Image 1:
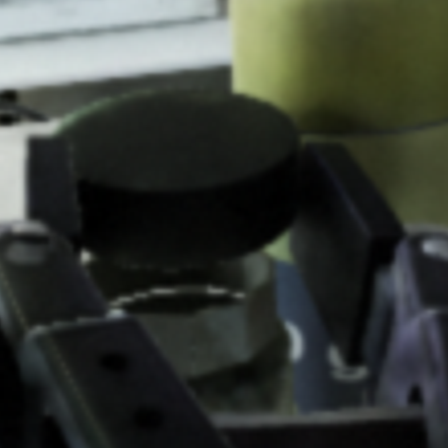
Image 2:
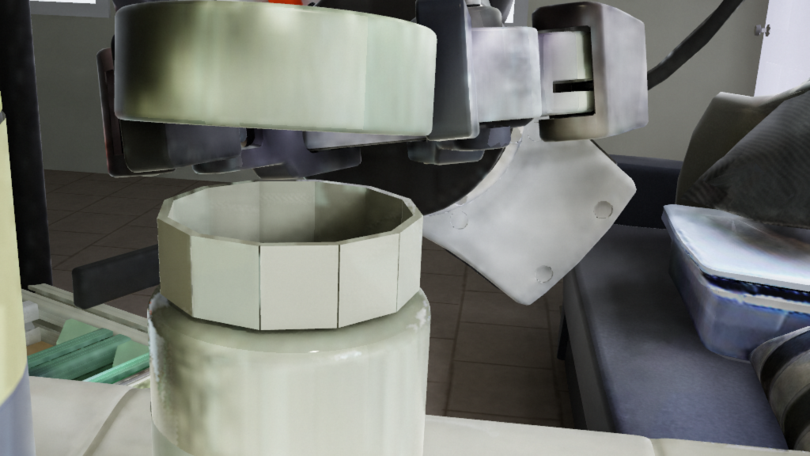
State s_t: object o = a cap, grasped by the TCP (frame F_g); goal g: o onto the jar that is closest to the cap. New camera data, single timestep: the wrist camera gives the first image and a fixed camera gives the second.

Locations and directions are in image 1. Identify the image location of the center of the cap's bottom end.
(176, 206)

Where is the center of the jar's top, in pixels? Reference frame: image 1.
(172, 272)

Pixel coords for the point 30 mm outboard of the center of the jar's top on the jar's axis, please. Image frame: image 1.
(159, 112)

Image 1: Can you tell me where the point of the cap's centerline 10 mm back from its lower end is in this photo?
(173, 156)

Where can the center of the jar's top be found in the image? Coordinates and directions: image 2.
(291, 207)

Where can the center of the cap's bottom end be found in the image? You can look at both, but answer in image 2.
(277, 127)

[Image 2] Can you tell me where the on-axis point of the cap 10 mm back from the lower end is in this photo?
(279, 56)

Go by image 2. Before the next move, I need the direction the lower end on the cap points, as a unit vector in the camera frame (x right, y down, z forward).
[-0.05, 0.99, 0.12]

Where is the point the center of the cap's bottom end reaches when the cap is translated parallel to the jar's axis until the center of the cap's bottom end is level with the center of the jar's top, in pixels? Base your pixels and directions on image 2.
(277, 209)

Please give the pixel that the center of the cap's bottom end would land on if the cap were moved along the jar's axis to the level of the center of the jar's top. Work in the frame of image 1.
(181, 267)

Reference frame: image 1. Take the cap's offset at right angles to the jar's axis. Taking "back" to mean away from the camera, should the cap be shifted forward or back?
forward

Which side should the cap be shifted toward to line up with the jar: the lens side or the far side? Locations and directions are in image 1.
the lens side

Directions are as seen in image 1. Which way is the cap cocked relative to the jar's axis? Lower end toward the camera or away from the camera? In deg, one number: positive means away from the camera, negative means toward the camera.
9

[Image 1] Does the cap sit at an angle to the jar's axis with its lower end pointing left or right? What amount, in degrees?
Left, 1°

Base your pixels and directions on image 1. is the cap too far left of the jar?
no

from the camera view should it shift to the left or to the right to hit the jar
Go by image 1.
to the left
